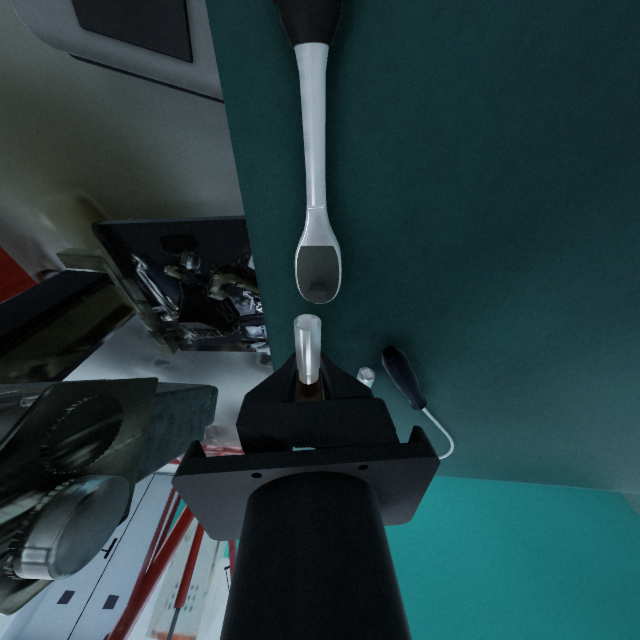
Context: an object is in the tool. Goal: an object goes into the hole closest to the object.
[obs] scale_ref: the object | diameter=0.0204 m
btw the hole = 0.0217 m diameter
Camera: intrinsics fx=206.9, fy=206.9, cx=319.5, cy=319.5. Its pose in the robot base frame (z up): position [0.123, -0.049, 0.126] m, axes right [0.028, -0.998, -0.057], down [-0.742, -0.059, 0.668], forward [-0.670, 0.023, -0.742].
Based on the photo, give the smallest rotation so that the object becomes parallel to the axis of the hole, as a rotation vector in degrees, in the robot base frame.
[0, -5, -1]
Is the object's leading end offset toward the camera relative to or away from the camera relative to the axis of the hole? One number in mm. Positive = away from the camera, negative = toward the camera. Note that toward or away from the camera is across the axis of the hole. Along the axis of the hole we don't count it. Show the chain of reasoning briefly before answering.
Leading end at (308, 376), hole at (308, 385)
Gap along the axis ≈ 1.0 mm
Pushed straight in, it lands at (308, 377)
Its miss has a component of 8.1 px away from the camera
Scale that way ≈ 0.97 px/mm
Offset = 8.1 / 0.97 = 8.4 mm
Answer: 8.4
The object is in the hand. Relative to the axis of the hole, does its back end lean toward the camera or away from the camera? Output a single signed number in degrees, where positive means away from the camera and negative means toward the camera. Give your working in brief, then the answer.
If it were straight, the object would be seen about 33° from end-on
It's seen about 38° from end-on
Its back end leans 38 - 33 = 5° away from the camera, so its leading end points toward the camera
Answer: 5
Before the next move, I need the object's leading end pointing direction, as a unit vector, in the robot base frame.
[-1.00, -0.02, 0.09]
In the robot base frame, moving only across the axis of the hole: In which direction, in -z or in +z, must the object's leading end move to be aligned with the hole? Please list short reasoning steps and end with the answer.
Move right ≈ -0.4 mm, along [0.00, -0.99, -0.11]
Move away from the camera ≈ -8.3 mm, along [0.00, 0.11, -0.99]
z: -0.4 × -0.11 + -8.3 × -0.99 = 8.3 mm
Answer: +z
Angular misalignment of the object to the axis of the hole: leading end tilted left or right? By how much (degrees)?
0 deg
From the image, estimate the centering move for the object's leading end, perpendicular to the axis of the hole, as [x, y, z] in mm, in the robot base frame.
[0.0, -0.6, 8.3]
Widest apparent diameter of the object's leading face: 19 px
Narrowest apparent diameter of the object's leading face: 16 px
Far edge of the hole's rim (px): (308, 374)
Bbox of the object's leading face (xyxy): [299, 369, 318, 384]
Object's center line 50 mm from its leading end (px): (307, 336)
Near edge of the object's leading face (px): (308, 384)
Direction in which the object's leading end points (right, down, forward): [-0.02, 0.80, 0.60]
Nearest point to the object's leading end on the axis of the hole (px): (308, 384)
